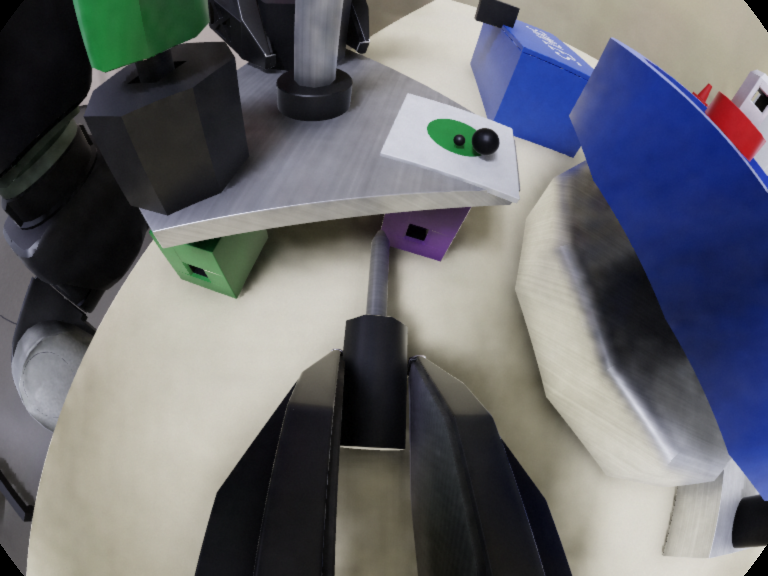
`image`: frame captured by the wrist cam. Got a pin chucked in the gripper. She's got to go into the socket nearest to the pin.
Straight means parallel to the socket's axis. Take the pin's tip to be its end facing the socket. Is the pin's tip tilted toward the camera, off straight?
No.

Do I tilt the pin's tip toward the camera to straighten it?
Yes.

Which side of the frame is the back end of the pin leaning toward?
Right

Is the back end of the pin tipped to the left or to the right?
right

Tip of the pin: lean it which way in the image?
Right

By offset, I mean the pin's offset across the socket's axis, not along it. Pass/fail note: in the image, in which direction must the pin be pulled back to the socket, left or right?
Right

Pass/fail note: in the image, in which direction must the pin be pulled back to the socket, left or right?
Right

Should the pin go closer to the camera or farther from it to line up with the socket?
Farther
